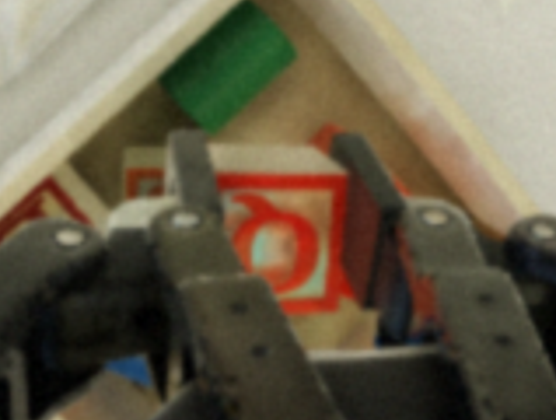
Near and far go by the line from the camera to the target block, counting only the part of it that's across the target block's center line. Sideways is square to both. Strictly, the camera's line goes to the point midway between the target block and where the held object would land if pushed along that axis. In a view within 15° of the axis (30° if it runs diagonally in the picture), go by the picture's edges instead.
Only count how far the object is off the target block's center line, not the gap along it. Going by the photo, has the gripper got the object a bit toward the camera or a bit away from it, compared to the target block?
A bit toward the camera, 5 mm.
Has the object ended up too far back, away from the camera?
No
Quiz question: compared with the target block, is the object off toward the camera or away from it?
Toward it
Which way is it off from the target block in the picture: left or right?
Right
